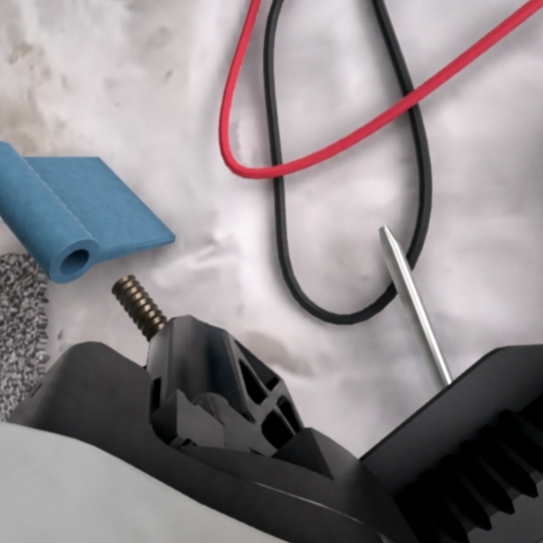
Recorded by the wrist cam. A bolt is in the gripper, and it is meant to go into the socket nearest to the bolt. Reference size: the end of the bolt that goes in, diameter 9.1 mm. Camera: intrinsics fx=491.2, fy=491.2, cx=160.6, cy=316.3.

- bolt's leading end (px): (123, 285)
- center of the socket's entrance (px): (74, 262)
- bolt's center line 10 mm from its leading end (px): (142, 309)
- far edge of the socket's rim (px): (81, 268)
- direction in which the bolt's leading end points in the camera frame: [-0.55, -0.72, 0.43]
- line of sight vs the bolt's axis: 59°
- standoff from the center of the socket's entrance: 13.5 mm
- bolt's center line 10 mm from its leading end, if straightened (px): (144, 309)
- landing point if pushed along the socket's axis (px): (97, 254)

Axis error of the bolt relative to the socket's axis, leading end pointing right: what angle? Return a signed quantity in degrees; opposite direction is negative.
4

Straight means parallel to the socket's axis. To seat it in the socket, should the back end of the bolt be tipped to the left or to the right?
right

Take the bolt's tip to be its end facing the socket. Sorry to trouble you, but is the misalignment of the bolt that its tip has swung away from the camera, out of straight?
Yes

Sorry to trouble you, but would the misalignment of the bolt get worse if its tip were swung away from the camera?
Yes

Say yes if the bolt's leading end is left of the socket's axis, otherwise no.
no

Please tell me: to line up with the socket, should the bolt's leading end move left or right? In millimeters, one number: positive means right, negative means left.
-6.5

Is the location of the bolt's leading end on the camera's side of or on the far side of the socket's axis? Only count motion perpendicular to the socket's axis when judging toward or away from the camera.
far side

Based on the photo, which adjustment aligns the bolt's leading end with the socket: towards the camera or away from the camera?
towards
